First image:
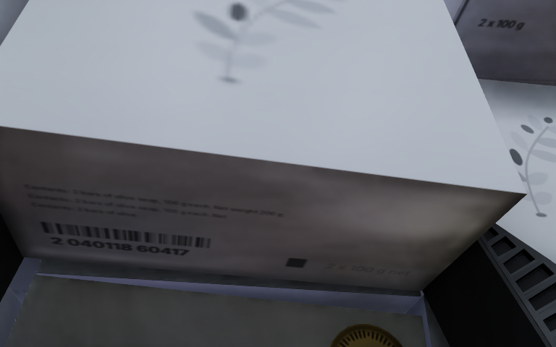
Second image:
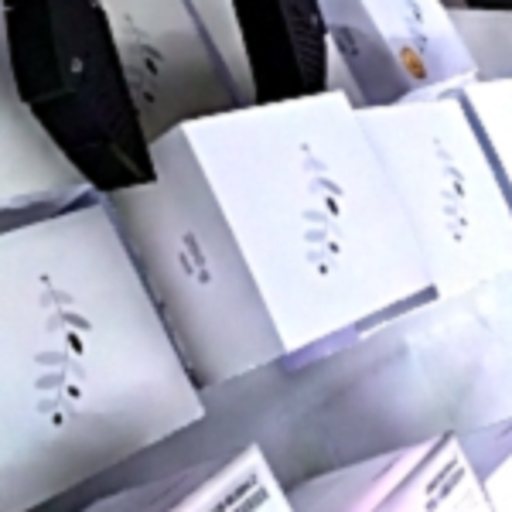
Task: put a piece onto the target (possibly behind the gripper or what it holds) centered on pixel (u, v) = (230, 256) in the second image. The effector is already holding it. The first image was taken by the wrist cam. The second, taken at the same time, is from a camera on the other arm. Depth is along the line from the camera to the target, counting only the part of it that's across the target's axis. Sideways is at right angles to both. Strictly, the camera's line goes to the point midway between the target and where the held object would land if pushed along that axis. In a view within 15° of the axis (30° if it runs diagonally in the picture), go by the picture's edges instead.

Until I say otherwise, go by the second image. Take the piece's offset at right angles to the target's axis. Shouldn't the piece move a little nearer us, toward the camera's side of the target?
Yes
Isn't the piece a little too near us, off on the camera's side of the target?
No
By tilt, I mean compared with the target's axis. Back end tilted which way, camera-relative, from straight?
Toward the camera.
